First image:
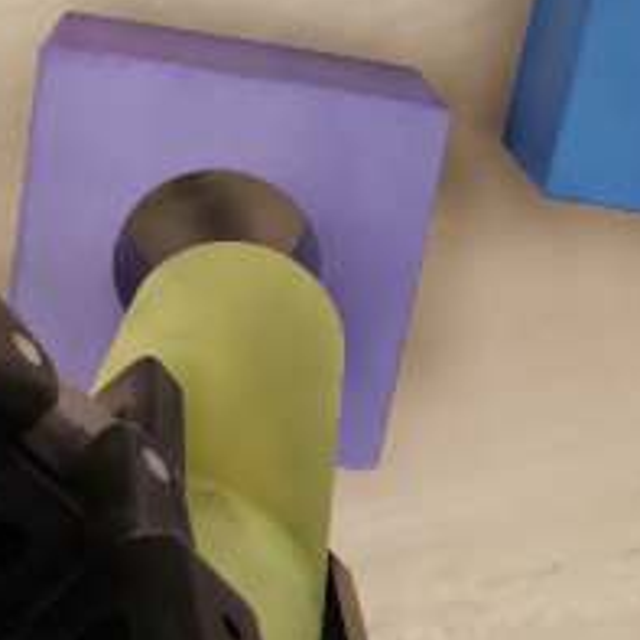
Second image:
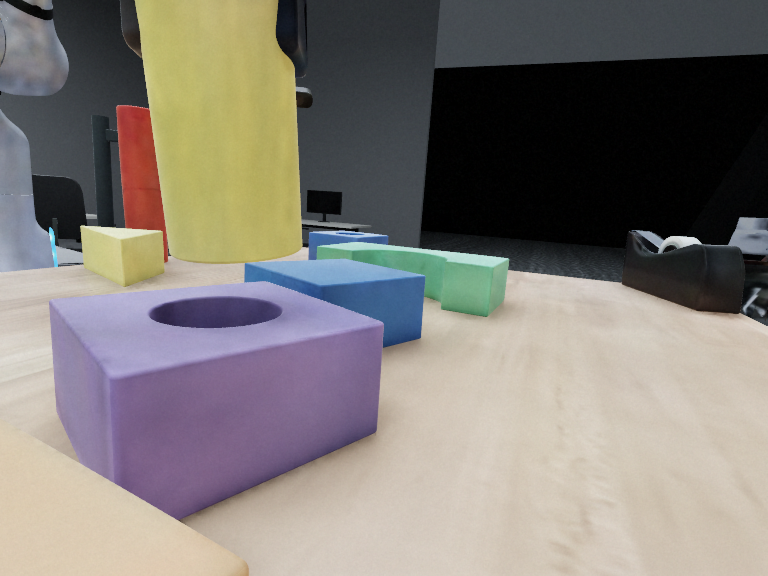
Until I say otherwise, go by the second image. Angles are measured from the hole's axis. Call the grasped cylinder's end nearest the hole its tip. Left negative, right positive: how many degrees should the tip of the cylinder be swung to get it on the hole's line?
-5.0°
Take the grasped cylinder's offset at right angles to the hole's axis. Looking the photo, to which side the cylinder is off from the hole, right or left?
Right
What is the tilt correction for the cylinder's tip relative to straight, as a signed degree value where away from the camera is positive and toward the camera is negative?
-5.0°
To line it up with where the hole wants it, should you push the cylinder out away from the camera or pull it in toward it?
Push out
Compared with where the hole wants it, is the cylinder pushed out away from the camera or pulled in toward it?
Pulled in
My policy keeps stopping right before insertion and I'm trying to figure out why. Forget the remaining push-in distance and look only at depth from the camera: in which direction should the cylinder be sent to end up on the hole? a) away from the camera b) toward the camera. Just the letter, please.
a
